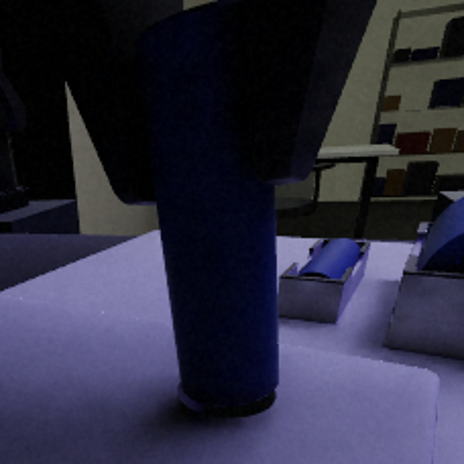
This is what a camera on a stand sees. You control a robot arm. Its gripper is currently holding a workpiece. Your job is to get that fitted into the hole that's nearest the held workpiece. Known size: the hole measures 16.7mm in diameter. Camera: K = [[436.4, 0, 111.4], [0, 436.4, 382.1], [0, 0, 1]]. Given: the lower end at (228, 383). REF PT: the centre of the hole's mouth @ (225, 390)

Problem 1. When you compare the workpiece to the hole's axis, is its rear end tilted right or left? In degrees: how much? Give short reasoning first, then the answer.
Lower end at (228, 383)
30 mm back along its center line: (213, 195)
If it were straight, that would be at (242, 192)
The difference has a component of 29.4 px left
At about 7.47 px/mm, that's 29.4 / 7.47 = 3.9 mm
Its rear end leans asin(3.9 / 30) = 7° that way, so its lower end points right
=> left, 7 degrees
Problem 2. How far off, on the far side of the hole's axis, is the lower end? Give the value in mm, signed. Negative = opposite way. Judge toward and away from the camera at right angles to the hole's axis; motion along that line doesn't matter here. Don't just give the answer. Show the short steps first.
Lower end at (228, 383), hole at (225, 390)
Gap along the axis ≈ 2.6 mm
Pushed straight in, it lands at (227, 396)
Its miss has a component of 6.0 px toward the camera
Scale that way ≈ 2.92 px/mm
Offset = 6.0 / 2.92 = 2.1 mm
=> -2.1
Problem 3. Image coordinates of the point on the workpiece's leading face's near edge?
(227, 408)
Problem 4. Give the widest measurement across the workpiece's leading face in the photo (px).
98 px
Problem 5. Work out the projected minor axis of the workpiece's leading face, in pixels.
45 px
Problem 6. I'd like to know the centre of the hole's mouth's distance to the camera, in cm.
8.0 cm
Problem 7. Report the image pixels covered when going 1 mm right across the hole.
5.8
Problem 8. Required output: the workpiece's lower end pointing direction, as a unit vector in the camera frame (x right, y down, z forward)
[0.19, 0.88, 0.44]
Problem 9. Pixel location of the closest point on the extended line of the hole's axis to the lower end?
(225, 377)
